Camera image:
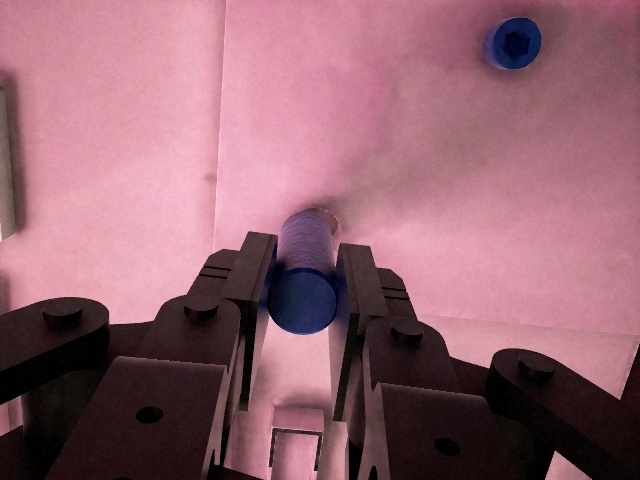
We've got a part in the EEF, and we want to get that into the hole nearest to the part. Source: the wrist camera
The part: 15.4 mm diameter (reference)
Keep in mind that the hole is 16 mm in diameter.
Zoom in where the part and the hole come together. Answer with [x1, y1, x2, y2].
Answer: [250, 170, 440, 360]
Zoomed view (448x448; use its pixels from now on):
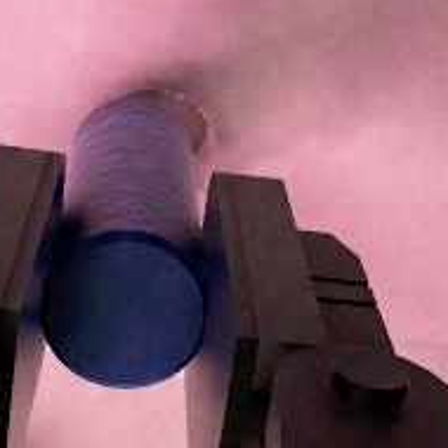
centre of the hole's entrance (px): (152, 150)
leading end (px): (130, 156)
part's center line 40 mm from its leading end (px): (126, 276)
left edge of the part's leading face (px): (69, 155)
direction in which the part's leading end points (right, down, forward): [-0.02, -0.29, 0.96]
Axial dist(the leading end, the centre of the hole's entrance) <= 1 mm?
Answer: no
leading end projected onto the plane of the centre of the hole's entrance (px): (130, 147)
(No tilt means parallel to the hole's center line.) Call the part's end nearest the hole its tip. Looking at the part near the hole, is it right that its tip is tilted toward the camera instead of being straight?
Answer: No
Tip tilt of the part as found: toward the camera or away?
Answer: As found, the tip is tilted 2° away from the camera.
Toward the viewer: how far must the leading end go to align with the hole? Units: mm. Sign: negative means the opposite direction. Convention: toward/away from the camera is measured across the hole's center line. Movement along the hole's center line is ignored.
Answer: -0.4
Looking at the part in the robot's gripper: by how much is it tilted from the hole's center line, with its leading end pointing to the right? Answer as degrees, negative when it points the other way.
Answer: 0
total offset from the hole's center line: 2.8 mm
